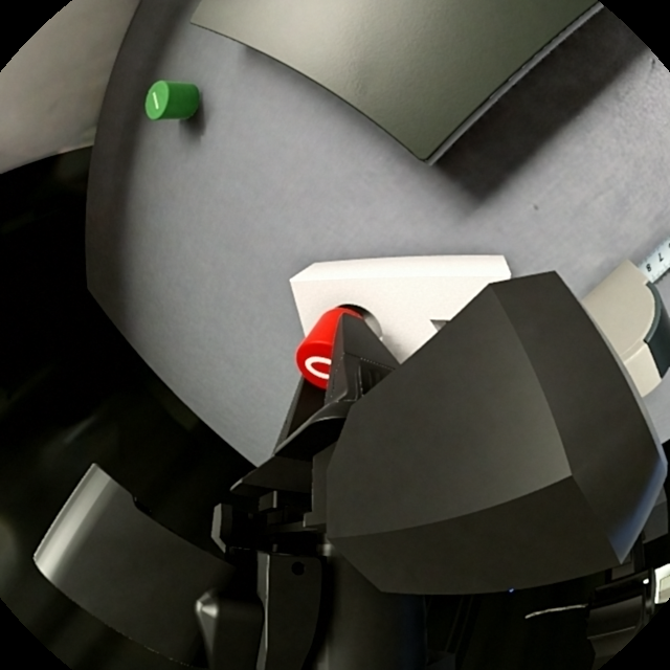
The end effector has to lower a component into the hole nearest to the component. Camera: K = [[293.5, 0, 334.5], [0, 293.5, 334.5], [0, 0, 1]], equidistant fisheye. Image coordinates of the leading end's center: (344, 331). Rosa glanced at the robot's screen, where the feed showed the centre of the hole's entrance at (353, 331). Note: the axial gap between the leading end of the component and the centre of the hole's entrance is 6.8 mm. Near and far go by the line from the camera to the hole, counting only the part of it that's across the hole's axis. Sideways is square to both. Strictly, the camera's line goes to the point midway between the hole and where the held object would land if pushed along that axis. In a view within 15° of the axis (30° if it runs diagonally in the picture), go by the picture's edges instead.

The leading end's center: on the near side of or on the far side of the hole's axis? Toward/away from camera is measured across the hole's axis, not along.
near side
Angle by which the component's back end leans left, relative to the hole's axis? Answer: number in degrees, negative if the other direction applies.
-5.4
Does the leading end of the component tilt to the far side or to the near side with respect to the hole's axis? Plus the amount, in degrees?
near side, 0.8°
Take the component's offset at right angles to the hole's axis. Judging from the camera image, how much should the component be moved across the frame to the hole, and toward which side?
4 mm toward the right
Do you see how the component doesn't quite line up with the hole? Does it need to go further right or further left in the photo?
It needs to go further right.
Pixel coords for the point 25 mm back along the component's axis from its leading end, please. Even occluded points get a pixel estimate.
(327, 363)
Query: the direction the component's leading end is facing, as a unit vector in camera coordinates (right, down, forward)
[0.33, -0.57, 0.75]
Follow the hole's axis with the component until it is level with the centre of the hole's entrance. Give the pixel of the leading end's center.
(349, 325)
